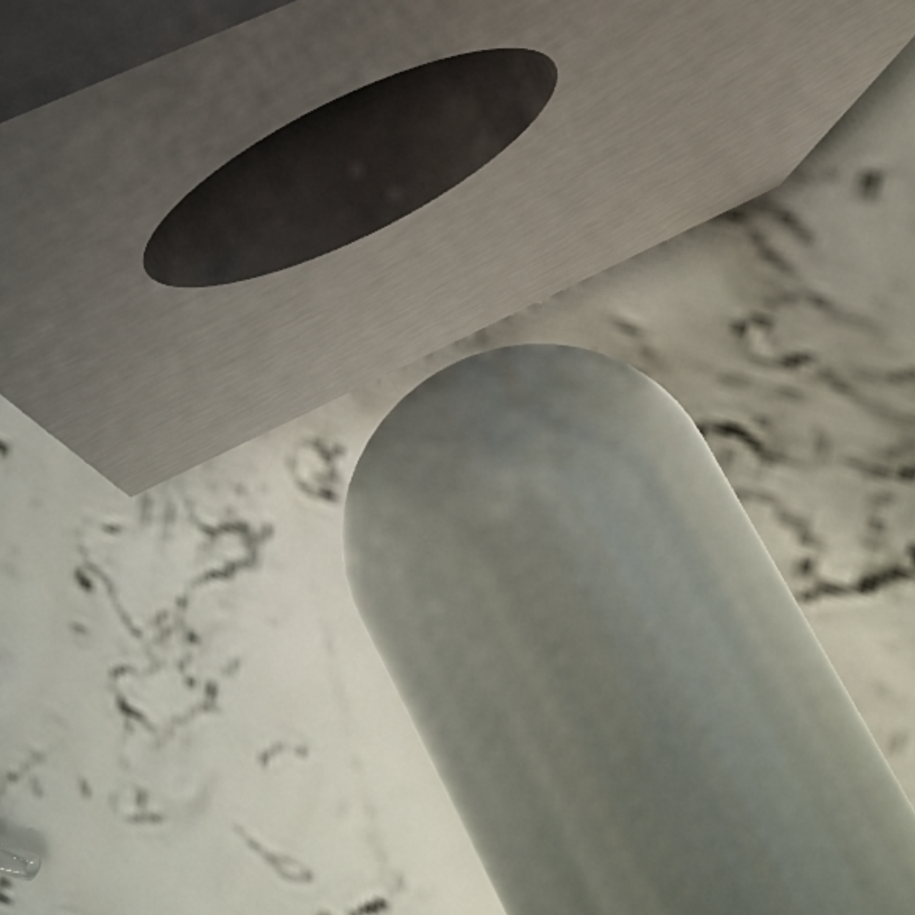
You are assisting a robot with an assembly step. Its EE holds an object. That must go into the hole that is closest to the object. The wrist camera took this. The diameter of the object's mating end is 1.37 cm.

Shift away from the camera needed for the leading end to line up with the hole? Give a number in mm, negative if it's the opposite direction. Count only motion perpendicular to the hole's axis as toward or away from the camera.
-4.2
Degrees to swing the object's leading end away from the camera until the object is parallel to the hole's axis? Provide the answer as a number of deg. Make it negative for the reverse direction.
-3.2
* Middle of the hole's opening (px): [356, 176]
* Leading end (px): [449, 369]
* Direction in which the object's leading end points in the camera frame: [-0.47, -0.88, 0.10]
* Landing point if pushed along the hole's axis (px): [366, 210]
